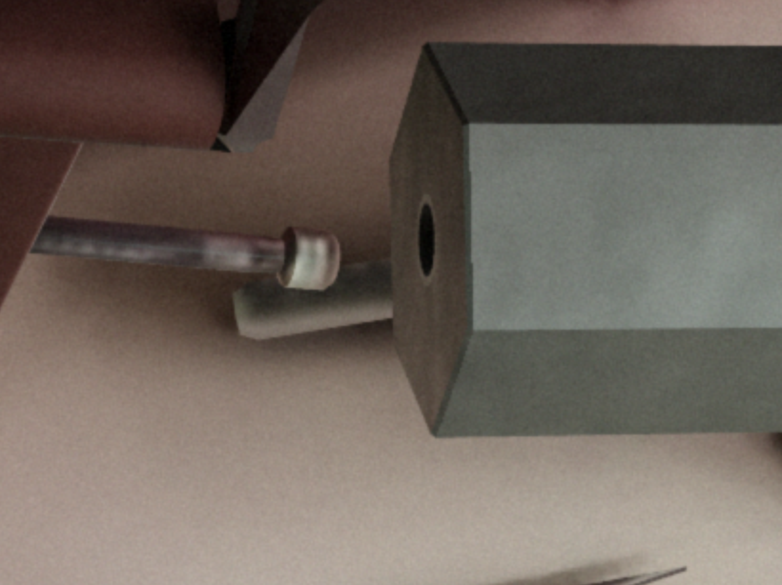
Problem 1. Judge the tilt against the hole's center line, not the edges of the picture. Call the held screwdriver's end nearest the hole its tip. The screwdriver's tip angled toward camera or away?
away
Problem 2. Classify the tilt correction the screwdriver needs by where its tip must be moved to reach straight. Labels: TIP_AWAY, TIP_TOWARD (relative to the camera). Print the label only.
TIP_TOWARD
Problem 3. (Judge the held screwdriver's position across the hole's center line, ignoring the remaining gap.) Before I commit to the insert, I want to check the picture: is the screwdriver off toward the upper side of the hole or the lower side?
It's off toward the lower side in the picture.
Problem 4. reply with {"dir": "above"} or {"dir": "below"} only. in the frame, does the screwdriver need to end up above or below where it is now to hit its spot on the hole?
{"dir": "above"}
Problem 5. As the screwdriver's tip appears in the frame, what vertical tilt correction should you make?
Tip tilted up
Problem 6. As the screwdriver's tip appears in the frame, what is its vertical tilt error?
Tip tilted down
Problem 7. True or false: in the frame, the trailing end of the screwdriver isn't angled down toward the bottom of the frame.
True
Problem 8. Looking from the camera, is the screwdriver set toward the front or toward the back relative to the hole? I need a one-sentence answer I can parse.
It is set toward the front.
